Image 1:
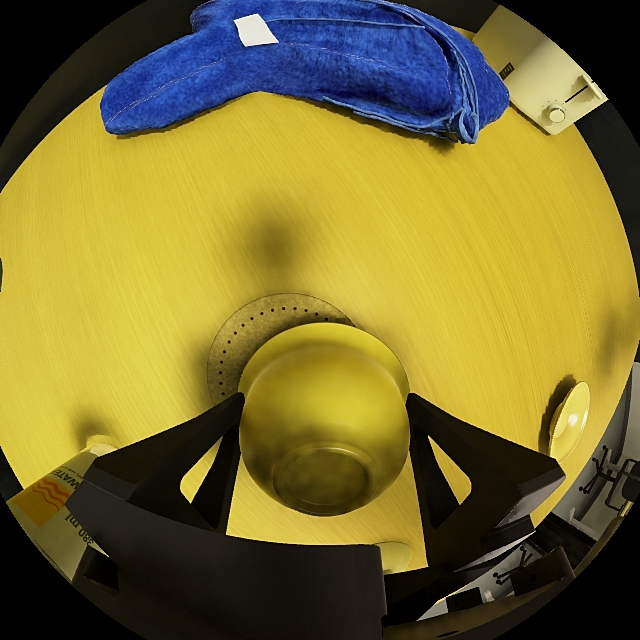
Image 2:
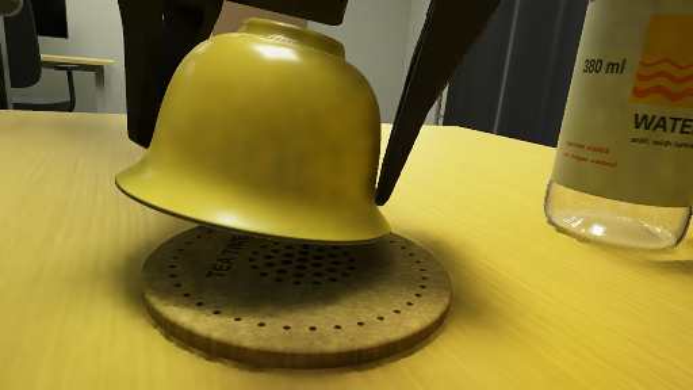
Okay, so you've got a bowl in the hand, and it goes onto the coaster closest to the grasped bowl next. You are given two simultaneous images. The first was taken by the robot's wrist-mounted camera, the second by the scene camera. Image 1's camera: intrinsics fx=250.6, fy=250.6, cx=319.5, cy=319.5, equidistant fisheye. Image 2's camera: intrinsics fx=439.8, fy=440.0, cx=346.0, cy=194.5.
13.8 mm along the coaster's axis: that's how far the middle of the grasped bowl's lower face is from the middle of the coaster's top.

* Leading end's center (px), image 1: (324, 409)
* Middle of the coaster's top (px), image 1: (289, 379)
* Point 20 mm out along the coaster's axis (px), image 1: (289, 388)
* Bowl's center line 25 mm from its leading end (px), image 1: (324, 435)
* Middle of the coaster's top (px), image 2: (302, 260)
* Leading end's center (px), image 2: (261, 201)
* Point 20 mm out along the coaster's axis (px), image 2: (306, 200)
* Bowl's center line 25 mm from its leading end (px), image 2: (276, 130)
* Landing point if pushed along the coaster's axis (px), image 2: (260, 239)
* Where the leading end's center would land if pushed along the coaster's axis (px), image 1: (320, 401)
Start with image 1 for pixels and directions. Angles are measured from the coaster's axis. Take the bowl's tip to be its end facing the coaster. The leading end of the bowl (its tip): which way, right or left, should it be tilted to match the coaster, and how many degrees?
Left, 9.0°
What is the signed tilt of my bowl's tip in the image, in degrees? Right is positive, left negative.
9.0°
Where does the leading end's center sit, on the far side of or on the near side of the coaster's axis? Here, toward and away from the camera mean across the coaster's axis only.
Far side
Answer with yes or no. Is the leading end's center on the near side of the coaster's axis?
No
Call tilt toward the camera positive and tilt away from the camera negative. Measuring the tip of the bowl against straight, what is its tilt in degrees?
+4.7°
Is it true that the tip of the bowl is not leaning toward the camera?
No
